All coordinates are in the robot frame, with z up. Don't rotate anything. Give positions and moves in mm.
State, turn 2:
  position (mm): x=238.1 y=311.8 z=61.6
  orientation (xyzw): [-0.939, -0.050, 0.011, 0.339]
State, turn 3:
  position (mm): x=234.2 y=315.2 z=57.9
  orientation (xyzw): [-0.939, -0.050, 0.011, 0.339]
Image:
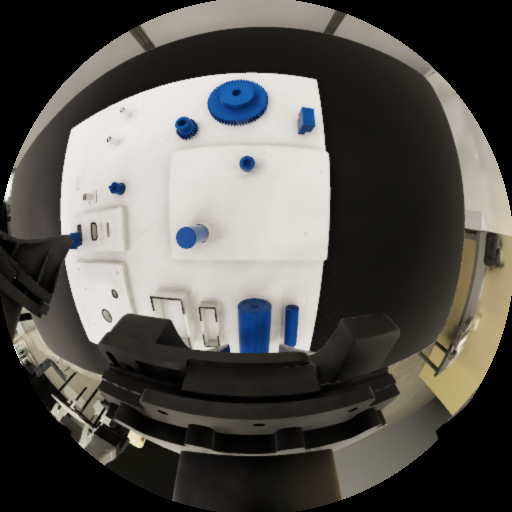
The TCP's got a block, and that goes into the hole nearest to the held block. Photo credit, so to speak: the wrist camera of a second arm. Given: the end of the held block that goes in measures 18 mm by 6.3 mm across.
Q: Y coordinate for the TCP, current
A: 315.2
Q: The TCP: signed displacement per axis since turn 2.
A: x=-3.9 y=3.4 z=-3.7
